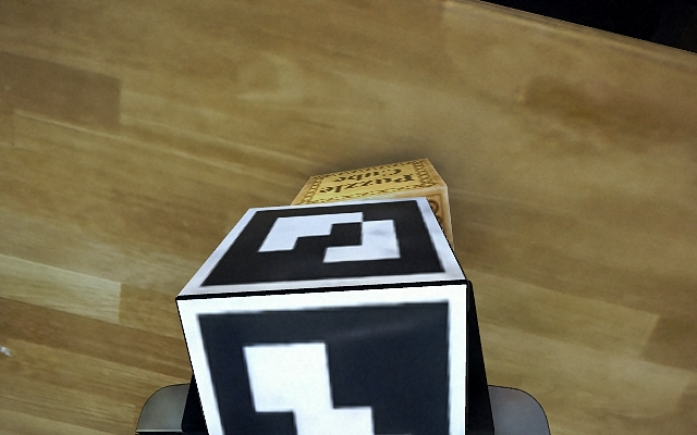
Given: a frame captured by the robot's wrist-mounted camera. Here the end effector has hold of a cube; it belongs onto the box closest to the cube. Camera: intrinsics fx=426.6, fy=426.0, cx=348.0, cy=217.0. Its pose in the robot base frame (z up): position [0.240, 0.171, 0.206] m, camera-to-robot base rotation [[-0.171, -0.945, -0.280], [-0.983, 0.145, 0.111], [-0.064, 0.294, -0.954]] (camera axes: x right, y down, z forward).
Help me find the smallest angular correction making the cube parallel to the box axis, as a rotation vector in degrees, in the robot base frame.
[-1, 2, 0]

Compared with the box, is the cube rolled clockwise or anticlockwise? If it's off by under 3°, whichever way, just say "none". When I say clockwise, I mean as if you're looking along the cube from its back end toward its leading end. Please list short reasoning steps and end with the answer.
Across its leading end, its midline runs from [261, 287] to [429, 277]
Matched to the box, that would run from [262, 293] to [428, 270]
So it's rolled about 5° clockwise
Answer: Clockwise

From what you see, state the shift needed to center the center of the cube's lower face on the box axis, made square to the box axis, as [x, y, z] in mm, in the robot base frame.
[-6.3, -10.1, 0.0]

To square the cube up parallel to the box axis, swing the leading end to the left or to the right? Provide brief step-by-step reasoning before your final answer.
Leading end at [344, 282]
50 mm back along its center line: [334, 390]
If it were straight, that would be at [327, 383]
The difference has a component of 7.3 px to the right
At about 4.6 px/mm, that's 7.3 / 4.6 = 1.6 mm
Its back end leans asin(1.6 / 50) = 2° that way, so its leading end points to the left
Answer: Right

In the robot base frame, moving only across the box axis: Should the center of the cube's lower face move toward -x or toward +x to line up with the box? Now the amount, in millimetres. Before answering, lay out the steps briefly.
Move to the right ≈ 11.3 mm, along [-0.23, -0.97, 0.00]
Move further from the camera ≈ 3.8 mm, along [-0.97, 0.23, 0.00]
x: 11.3 × -0.23 + 3.8 × -0.97 = -6.3 mm
Answer: 6.3 mm -x

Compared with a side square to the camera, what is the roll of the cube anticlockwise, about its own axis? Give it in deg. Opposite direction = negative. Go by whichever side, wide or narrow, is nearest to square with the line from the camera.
+10

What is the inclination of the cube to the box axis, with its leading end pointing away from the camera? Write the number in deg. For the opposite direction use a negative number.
-2

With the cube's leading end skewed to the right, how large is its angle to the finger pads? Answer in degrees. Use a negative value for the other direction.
-2

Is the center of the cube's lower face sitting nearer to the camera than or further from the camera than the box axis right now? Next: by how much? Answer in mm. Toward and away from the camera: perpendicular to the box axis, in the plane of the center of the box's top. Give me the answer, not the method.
3.8 mm nearer

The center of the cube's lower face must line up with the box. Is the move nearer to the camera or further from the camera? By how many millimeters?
3.8 mm further

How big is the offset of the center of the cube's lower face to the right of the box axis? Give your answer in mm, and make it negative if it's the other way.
-11.3

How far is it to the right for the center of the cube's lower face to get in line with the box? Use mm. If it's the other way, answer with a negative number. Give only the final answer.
+11.3

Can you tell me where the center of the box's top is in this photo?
[377, 272]

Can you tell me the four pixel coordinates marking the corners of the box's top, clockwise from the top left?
[284, 209], [448, 184], [464, 331], [316, 348]

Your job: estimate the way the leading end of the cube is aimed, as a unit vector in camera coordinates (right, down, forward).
[0.03, -0.33, 0.94]

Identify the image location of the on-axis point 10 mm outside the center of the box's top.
[377, 284]

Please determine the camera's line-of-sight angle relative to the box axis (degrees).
24

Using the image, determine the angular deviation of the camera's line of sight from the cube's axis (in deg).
28

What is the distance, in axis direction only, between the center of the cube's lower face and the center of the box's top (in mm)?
18.3

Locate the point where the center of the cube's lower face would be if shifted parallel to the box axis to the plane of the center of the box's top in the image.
[347, 260]

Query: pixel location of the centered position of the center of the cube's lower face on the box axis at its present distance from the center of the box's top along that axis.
[377, 295]

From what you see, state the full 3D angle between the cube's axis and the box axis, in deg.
3
